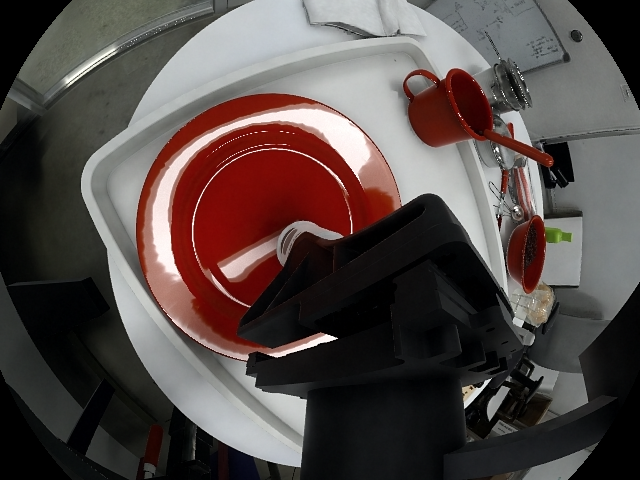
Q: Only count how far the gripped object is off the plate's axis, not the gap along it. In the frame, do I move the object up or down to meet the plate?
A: up
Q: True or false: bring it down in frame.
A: False
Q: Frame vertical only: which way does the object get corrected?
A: Toward the top
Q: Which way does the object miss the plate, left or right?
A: right
